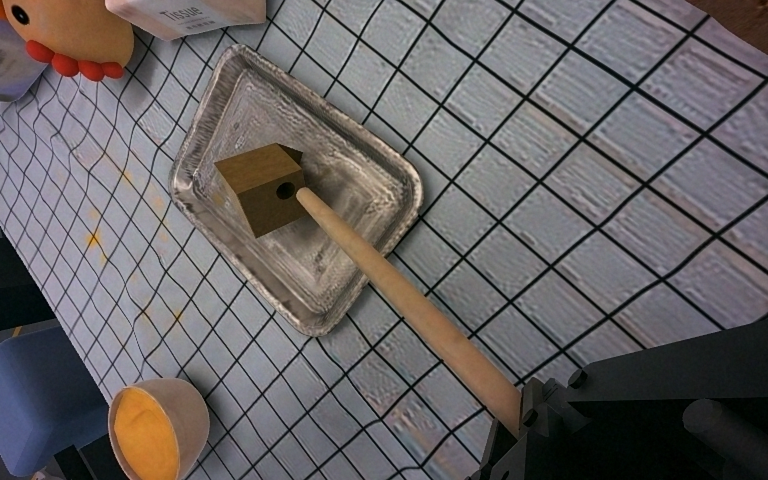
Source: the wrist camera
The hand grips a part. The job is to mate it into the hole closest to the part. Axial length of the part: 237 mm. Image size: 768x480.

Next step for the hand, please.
Swing the part's rear end 7° farther from the camera, pivoting on its leading end. Move the part 8.0 mm left. Then slide it straight in.
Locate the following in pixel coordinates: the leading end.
x=303, y=193
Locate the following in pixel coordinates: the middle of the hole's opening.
x=286, y=191
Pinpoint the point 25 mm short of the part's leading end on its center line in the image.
x=318, y=210
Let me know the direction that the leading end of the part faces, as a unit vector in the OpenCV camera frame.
[-0.60, -0.55, 0.58]
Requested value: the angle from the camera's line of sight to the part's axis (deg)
37
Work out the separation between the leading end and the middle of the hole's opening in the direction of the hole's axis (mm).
14.0
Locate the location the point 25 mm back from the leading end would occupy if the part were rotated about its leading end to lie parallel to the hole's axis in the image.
x=320, y=212
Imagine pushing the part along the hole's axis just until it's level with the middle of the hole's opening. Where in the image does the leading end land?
x=294, y=184
